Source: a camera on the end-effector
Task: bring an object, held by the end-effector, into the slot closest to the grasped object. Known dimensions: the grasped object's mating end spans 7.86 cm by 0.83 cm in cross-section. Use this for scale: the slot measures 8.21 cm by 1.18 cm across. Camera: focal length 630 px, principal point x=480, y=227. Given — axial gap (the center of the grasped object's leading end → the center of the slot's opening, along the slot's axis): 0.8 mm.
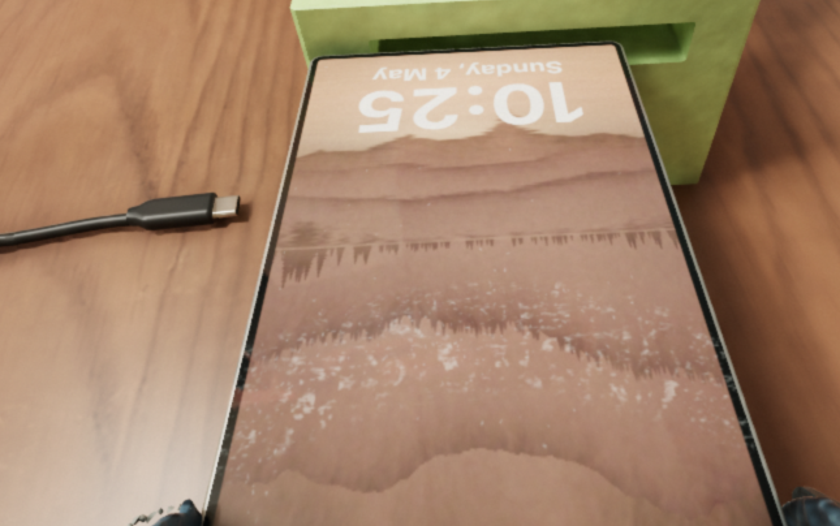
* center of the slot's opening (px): x=531, y=51
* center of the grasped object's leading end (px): x=469, y=60
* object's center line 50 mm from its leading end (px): x=473, y=200
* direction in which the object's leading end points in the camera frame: [-0.03, -0.75, 0.66]
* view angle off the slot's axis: 36°
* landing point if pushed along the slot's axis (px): x=469, y=58
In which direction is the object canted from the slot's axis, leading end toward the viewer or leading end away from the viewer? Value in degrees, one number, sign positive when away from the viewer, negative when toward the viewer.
2
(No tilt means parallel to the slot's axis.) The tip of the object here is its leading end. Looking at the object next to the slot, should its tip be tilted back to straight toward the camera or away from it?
Its tip should be tilted back toward the camera.
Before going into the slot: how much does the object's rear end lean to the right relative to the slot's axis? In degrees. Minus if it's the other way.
-1
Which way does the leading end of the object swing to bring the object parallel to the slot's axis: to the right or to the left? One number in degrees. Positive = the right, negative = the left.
-1
